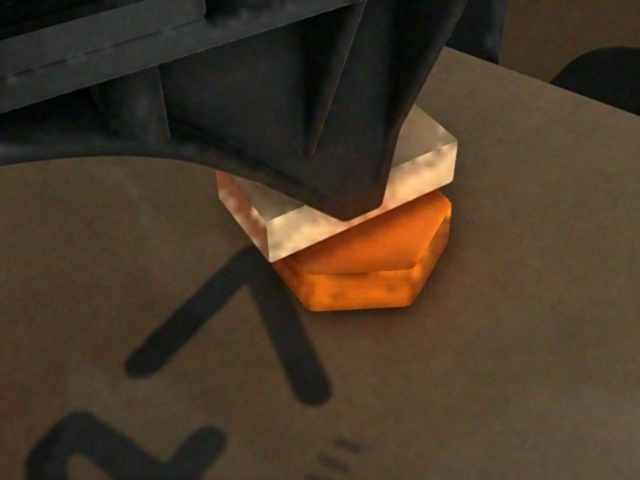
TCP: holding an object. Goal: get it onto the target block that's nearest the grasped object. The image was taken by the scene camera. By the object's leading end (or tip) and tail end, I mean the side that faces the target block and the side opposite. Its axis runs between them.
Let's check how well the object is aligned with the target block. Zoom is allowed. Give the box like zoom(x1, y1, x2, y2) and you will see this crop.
zoom(100, 30, 480, 410)
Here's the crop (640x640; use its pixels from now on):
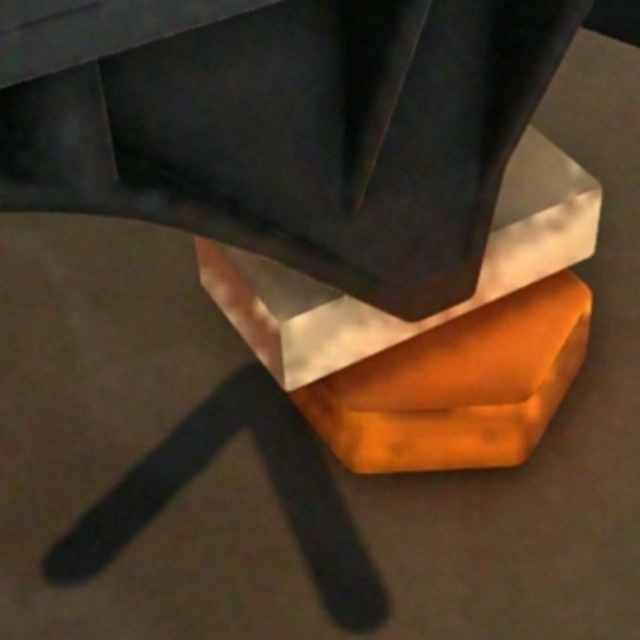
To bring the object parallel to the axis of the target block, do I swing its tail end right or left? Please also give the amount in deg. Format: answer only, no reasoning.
left, 0.9°
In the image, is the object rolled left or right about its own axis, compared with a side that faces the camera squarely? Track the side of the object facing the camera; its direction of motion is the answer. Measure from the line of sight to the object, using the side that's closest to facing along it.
right
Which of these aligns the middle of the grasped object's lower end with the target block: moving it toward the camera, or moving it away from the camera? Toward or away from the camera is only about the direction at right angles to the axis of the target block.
toward
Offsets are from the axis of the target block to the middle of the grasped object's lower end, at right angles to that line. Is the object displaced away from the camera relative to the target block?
Yes
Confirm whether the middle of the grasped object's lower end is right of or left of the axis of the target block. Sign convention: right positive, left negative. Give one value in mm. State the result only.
-4.6
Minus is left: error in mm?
-4.6 mm
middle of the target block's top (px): (428, 299)
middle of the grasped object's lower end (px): (399, 271)
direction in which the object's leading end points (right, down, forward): [0.02, 0.70, 0.71]
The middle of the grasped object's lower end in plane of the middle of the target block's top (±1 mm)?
no
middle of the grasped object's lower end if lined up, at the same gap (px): (427, 285)
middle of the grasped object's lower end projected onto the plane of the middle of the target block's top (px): (399, 284)
